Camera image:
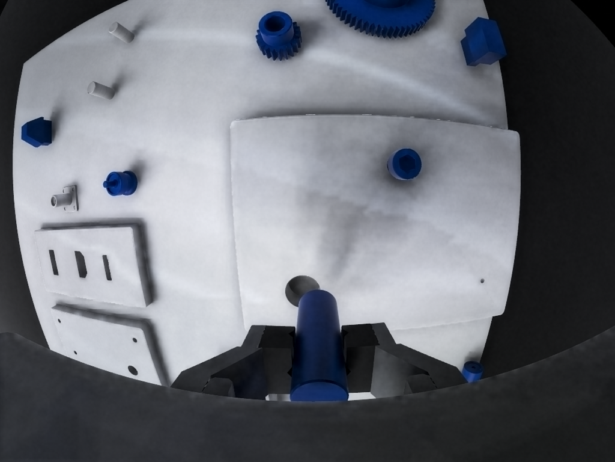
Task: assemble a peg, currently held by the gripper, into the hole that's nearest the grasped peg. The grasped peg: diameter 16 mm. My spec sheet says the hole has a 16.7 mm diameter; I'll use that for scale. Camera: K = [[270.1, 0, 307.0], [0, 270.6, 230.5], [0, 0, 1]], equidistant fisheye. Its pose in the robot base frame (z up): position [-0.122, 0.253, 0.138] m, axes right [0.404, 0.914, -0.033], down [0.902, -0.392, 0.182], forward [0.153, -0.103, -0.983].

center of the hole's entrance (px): (303, 292)
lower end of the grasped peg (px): (317, 305)
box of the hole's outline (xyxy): [285, 275, 320, 307]
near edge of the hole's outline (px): (303, 275)
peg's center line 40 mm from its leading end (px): (319, 376)
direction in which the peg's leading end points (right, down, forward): [0.02, -0.29, 0.96]
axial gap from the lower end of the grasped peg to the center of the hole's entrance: 16.1 mm
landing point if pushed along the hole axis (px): (317, 290)

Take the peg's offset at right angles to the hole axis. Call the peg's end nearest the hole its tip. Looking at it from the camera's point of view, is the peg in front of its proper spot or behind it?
front

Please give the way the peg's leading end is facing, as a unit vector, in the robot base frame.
[-0.10, 0.04, -0.99]

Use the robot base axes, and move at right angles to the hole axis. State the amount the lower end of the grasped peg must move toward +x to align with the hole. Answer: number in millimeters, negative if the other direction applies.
-2.1

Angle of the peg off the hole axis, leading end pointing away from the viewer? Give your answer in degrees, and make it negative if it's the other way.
-6

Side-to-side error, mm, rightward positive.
6.9 mm

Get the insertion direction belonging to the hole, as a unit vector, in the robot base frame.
[0.00, 0.00, -1.00]

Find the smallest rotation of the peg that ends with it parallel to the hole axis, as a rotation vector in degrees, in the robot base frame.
[-2, -6, 0]
